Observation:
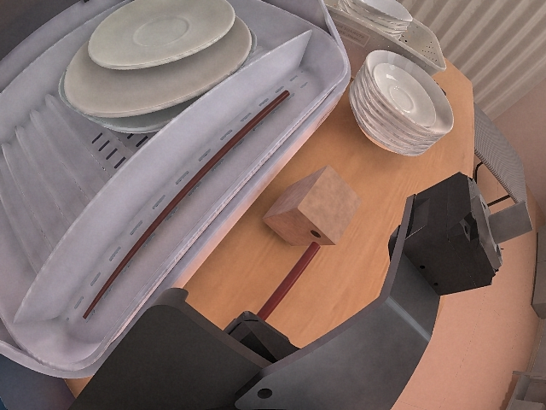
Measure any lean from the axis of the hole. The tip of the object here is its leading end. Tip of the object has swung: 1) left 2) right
2

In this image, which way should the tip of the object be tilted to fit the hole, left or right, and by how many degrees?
Left, 2 degrees

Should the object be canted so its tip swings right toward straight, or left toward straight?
Left

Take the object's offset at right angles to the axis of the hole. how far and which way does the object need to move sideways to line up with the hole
4.1 mm left
